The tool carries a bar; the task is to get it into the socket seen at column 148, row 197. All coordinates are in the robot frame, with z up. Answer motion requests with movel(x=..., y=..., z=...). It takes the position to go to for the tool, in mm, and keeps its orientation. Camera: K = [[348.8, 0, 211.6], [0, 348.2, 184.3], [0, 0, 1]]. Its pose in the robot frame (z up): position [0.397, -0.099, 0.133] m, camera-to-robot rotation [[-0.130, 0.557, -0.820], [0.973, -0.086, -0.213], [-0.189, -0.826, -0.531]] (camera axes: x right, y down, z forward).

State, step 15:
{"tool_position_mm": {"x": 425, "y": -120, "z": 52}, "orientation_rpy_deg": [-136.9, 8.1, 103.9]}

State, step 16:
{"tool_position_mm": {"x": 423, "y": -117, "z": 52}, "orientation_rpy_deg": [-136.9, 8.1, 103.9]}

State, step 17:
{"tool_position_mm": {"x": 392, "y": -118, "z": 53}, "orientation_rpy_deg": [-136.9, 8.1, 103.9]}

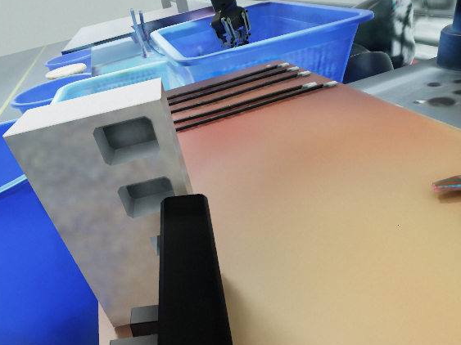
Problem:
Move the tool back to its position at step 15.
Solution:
movel(x=425, y=-120, z=52)
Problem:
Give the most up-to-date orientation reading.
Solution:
[-136.9, 8.1, 103.9]
